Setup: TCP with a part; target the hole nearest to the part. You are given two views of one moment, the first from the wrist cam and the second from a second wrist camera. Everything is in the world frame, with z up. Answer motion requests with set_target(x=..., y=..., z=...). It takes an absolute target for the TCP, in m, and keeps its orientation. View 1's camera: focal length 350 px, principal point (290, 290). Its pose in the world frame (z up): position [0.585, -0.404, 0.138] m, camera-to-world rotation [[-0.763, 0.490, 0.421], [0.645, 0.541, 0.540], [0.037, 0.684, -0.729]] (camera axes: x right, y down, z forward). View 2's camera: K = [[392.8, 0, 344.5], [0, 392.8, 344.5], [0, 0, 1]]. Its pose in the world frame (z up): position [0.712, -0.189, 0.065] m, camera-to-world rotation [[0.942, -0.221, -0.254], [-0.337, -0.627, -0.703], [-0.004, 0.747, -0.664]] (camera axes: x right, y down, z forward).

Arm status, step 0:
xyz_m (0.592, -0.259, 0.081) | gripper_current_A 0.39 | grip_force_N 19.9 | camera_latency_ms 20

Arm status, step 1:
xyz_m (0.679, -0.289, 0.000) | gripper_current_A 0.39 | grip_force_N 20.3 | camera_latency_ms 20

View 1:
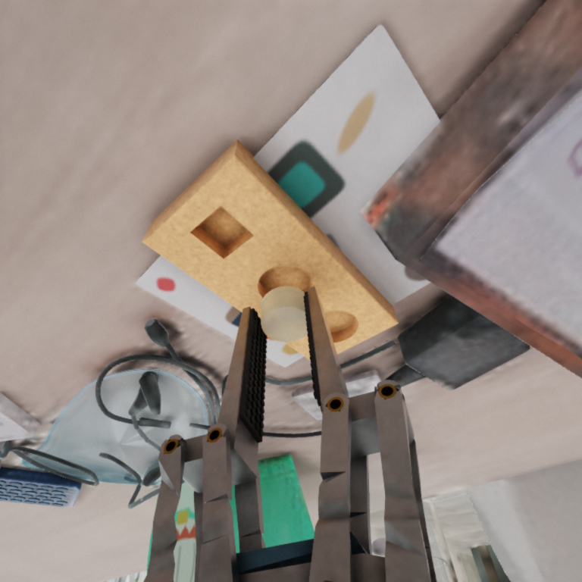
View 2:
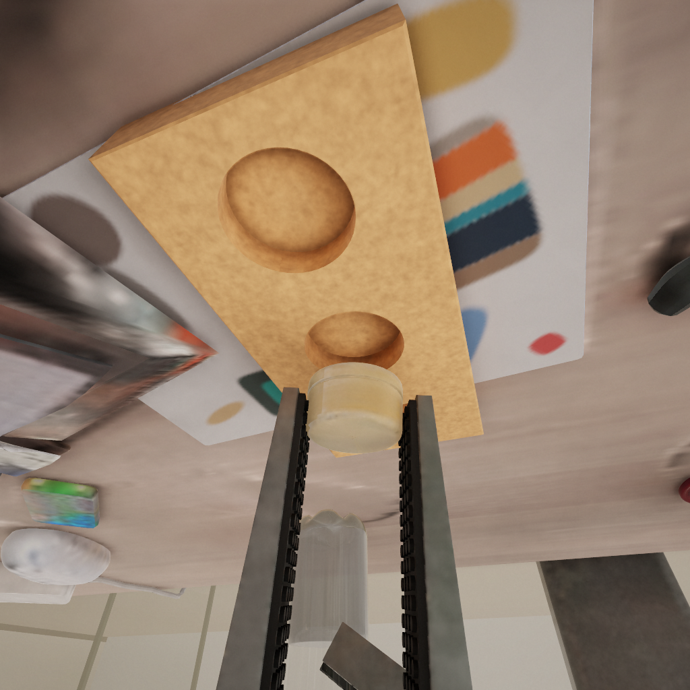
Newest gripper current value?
0.39 A

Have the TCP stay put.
set_target(x=0.679, y=-0.289, z=0.000)

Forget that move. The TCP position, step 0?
(0.592, -0.259, 0.081)
